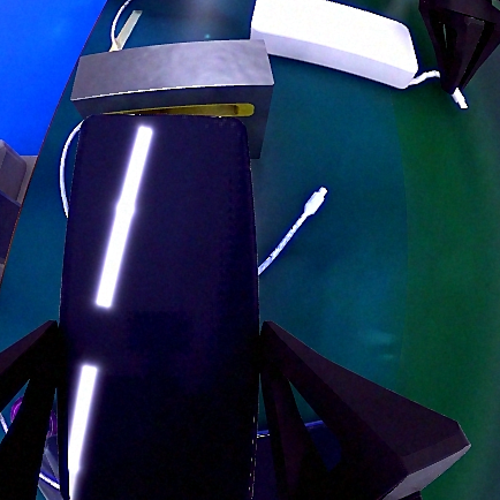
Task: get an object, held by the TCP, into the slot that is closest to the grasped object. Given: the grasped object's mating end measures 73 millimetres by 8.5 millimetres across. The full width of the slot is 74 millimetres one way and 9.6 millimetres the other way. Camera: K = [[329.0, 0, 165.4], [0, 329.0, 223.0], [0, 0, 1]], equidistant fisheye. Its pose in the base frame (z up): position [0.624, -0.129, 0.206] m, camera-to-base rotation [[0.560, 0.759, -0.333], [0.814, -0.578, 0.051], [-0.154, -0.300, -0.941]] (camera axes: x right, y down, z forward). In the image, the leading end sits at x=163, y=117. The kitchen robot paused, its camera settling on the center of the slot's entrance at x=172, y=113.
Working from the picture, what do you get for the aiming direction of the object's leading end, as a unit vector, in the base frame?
[-0.81, 0.58, 0.00]

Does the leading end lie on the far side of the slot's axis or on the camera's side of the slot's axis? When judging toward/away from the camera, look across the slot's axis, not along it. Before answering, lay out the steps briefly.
Leading end at x=163, y=117, slot at x=172, y=113
Gap along the axis ≈ 24.2 mm
Pushed straight in, it lands at x=165, y=77
Its miss has a component of 35.2 px towards the camera
Scale that way ≈ 1.2 px/mm
Offset = 35.2 / 1.2 = 29.3 mm
Answer: Camera's side

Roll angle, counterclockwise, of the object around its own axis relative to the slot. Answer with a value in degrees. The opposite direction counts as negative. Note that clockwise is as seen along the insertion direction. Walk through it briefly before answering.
Across its leading end, its midline runs from x=89, y=117 to x=238, y=120
Matched to the slot, that would run from x=92, y=124 to x=240, y=113
So it's rolled about 10° clockwise
Answer: -10

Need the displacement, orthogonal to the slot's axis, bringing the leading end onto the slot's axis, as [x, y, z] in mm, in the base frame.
[-0.4, -0.5, -29.6]

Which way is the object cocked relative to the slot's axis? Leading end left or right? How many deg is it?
0°

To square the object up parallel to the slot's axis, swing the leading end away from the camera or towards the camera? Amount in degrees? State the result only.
0°

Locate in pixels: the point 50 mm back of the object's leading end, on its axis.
x=161, y=225

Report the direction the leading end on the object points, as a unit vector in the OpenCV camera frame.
[0.02, -0.95, 0.30]

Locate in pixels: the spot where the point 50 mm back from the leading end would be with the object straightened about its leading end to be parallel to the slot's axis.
x=161, y=225

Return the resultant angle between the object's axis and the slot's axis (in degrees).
0°
